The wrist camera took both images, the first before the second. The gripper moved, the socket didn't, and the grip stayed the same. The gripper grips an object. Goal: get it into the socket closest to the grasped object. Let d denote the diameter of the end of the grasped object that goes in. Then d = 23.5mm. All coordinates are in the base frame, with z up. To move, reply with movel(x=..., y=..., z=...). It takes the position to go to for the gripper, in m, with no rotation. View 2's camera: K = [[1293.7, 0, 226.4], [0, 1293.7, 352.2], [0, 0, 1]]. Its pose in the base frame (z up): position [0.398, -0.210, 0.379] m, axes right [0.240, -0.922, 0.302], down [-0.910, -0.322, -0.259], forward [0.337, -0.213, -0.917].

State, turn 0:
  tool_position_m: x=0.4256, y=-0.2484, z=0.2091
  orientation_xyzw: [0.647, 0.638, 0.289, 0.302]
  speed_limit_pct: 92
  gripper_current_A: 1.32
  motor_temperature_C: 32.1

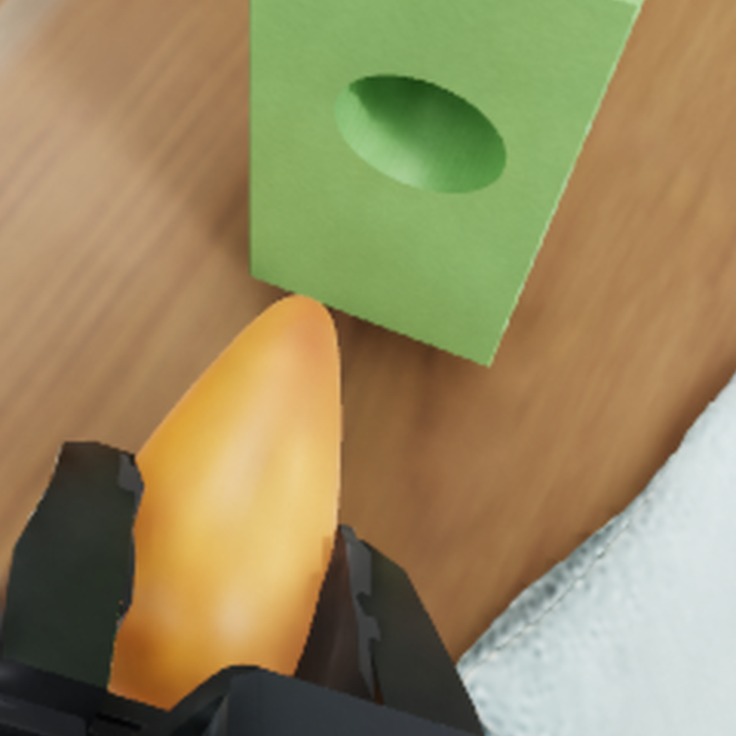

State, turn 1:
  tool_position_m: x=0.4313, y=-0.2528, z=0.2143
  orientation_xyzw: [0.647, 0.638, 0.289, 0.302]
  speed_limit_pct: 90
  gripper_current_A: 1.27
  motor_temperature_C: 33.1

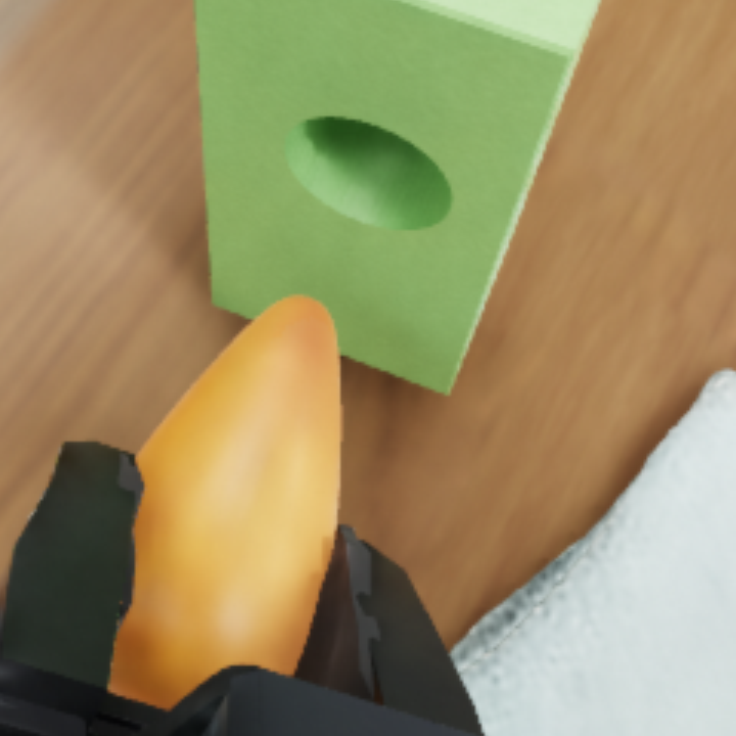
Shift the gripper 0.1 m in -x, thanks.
movel(x=0.3313, y=-0.2528, z=0.2143)

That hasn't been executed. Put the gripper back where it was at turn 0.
movel(x=0.4256, y=-0.2484, z=0.2091)
